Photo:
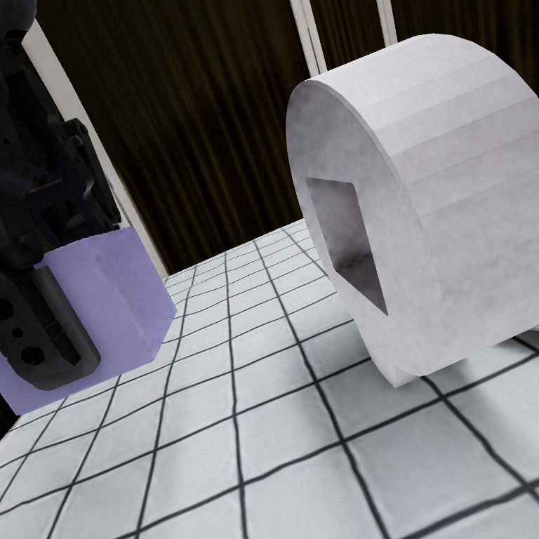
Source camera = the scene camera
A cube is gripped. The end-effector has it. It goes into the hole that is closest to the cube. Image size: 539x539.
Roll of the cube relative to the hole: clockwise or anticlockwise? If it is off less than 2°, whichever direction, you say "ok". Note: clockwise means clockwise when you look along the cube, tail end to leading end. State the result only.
anticlockwise
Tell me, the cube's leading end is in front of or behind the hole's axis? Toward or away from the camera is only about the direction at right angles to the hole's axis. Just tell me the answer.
behind
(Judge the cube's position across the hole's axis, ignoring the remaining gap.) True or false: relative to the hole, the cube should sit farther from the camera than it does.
False
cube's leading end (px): (143, 282)
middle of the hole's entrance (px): (341, 238)
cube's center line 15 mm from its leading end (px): (109, 297)
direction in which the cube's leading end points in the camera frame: [0.92, -0.39, 0.03]
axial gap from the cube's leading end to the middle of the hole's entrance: 81 mm
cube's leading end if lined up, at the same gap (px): (155, 317)
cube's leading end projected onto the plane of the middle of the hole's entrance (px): (325, 206)
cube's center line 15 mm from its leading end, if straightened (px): (109, 297)
